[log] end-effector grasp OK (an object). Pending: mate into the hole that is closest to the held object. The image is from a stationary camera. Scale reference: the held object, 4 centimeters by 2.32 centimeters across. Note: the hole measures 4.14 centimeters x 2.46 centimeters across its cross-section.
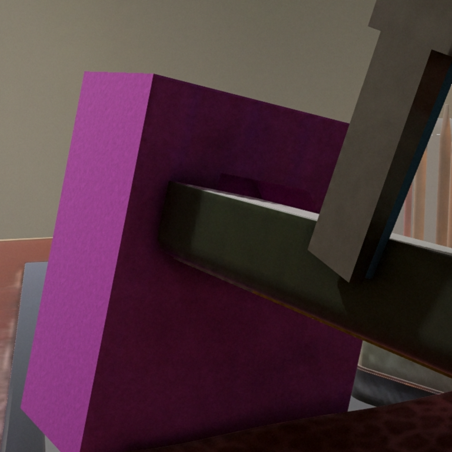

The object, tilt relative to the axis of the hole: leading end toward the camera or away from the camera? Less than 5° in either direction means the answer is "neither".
neither

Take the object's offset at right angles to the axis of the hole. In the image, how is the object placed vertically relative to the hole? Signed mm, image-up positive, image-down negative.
-6.8 mm

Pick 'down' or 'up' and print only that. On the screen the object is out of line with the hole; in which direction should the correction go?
up

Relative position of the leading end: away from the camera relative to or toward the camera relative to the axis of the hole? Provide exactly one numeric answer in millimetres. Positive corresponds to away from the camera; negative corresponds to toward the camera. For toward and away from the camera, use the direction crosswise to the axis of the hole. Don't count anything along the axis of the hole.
-18.2

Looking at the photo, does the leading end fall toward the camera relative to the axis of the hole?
yes

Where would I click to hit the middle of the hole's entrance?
(266, 219)

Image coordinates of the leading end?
(215, 226)

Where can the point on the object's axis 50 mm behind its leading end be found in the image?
(305, 256)

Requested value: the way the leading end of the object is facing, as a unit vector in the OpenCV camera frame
[-0.50, -0.16, 0.85]

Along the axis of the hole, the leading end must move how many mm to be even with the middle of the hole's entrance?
0.2 mm

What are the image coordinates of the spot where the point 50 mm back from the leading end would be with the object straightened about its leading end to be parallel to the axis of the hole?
(305, 255)

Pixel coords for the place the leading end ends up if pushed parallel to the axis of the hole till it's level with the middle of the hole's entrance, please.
(215, 226)
